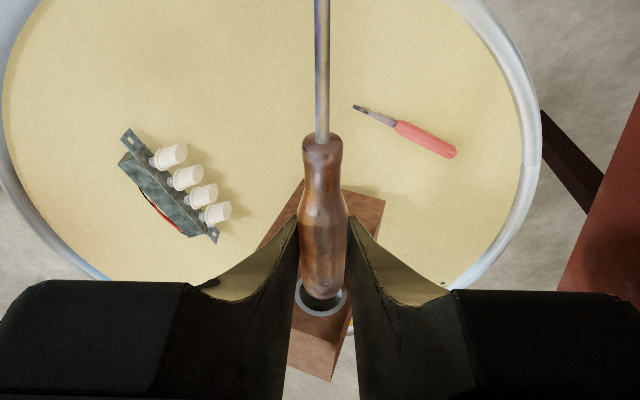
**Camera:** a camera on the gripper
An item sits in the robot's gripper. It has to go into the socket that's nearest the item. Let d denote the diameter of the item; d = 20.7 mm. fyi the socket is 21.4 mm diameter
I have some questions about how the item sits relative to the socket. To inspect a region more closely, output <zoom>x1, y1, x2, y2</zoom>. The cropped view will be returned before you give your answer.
<zoom>200, 170, 400, 370</zoom>
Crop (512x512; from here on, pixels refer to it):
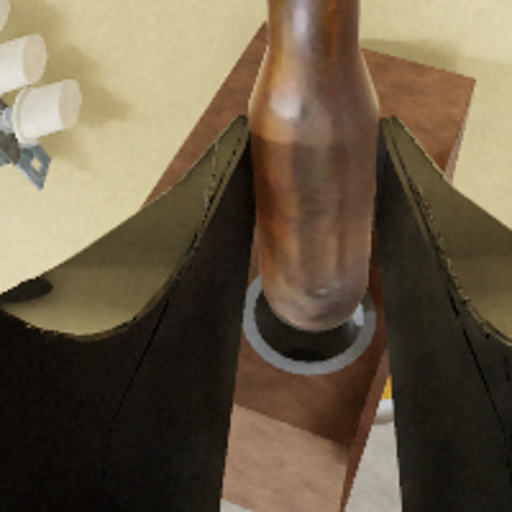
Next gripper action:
Swing the item's rear end 3° right, pivoting on its leading end. Shift the item 0.7 mm left and 2.2 mm to the near side. Then slide it straight in.
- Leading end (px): [314, 294]
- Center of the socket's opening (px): [308, 312]
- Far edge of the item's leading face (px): [317, 257]
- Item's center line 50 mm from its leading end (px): [314, 111]
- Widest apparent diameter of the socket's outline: 109 px
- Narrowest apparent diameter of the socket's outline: 94 px
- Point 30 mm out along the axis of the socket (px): [317, 216]
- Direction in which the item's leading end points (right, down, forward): [0.01, 0.75, 0.67]
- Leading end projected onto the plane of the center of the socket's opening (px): [313, 303]
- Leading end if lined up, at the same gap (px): [309, 304]
